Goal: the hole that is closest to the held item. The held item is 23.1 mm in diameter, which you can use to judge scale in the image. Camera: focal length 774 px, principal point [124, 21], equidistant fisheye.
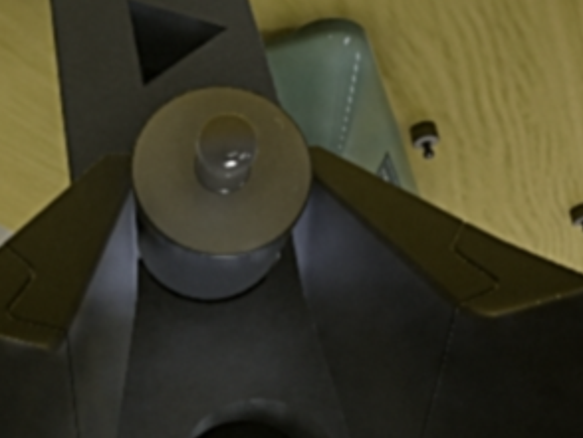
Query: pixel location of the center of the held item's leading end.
[208, 227]

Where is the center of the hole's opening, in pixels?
[208, 232]

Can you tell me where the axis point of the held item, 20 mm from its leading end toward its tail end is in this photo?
[218, 185]

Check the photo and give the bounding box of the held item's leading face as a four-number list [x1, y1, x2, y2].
[134, 159, 281, 299]

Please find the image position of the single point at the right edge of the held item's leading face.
[281, 237]

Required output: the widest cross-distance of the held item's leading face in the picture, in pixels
147

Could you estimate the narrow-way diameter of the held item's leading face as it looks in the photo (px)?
139

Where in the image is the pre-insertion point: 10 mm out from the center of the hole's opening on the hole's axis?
[212, 208]

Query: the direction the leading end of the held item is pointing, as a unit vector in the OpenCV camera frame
[0.04, 0.52, 0.85]

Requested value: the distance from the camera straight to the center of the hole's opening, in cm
13.0 cm

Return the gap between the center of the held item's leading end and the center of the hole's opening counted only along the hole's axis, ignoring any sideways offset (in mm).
8

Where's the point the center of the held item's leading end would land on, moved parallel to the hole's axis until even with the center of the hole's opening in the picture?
[205, 244]

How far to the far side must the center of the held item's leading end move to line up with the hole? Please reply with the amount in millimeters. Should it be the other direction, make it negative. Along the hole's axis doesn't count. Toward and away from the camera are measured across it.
2

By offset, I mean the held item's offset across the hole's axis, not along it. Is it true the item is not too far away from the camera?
Yes

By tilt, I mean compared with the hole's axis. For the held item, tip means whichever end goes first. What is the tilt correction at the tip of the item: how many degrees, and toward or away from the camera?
6° toward the camera
